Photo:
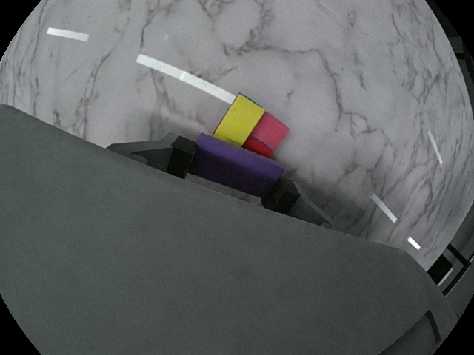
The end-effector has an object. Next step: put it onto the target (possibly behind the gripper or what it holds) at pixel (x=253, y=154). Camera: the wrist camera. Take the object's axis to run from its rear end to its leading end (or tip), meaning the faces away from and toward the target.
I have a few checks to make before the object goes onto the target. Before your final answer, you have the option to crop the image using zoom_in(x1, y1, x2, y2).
zoom_in(140, 90, 300, 250)
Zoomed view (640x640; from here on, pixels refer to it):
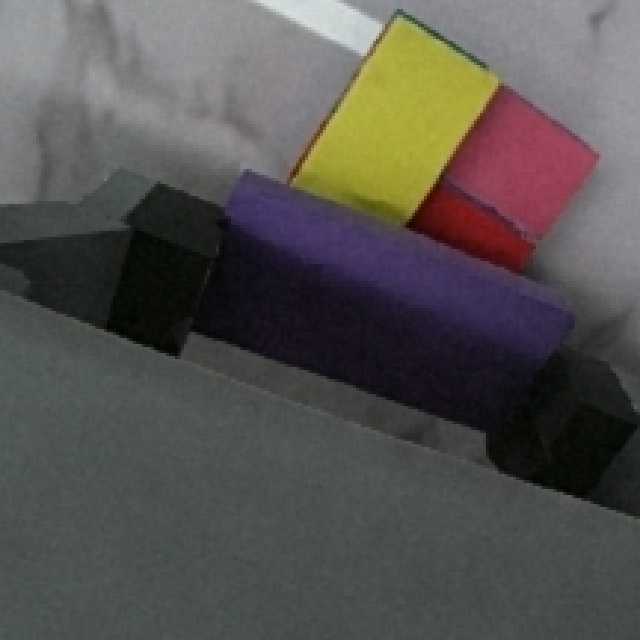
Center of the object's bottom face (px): [380, 297]
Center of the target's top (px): [454, 257]
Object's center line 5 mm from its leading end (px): [381, 316]
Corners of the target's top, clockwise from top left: [430, 174], [539, 246], [476, 335], [367, 269]
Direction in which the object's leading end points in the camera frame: [-0.04, -0.50, 0.86]
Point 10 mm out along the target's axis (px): [462, 273]
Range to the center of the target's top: 12.7 cm
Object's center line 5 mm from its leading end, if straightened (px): [381, 310]
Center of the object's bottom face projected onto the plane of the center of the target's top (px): [373, 234]
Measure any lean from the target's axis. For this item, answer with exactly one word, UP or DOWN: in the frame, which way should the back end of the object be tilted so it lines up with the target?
UP
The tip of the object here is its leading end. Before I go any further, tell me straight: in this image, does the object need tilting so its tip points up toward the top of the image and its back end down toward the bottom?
No
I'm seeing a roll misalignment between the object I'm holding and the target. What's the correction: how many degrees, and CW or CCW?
9° CW
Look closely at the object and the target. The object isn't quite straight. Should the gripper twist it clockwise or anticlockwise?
clockwise
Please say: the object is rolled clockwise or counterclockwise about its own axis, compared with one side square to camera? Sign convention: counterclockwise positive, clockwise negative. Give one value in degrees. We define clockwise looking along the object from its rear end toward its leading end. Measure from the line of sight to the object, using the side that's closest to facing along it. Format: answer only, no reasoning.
-27
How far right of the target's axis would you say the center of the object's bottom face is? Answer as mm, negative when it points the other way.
-14.0
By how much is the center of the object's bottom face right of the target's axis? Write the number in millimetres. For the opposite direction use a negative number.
-14.0
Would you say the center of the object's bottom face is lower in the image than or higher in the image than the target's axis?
Higher
